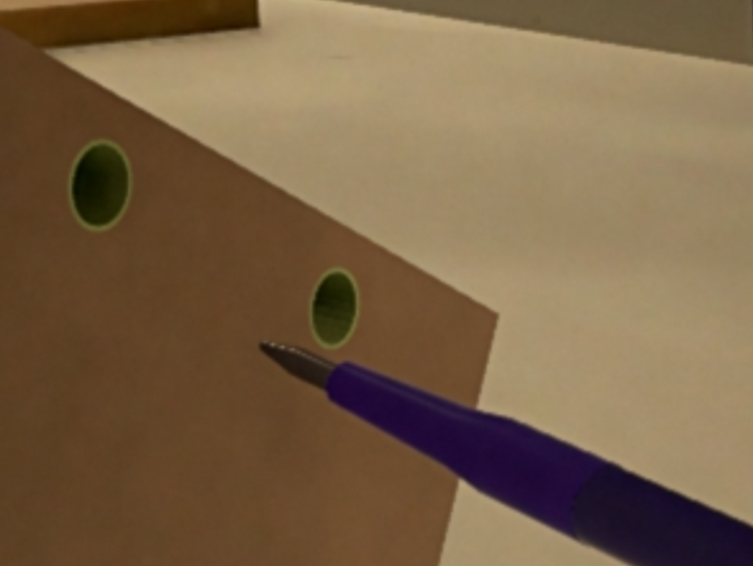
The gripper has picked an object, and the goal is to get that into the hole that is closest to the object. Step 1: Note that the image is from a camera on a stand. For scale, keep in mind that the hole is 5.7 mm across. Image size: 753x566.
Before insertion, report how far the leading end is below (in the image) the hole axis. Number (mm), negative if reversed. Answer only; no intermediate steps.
8

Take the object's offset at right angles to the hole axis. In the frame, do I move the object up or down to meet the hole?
up

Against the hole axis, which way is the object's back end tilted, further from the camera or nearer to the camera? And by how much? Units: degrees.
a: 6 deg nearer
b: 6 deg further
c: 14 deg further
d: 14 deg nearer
a

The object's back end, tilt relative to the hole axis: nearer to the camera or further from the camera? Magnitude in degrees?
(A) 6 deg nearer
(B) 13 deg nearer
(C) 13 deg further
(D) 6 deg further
A

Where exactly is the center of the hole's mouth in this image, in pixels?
(100, 185)

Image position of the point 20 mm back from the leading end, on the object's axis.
(612, 510)

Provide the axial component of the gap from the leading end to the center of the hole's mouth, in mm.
13 mm

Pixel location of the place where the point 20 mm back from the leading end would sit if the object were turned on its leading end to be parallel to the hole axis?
(651, 450)

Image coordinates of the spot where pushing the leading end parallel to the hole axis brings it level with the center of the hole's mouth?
(84, 297)

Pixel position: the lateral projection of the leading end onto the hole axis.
(280, 217)
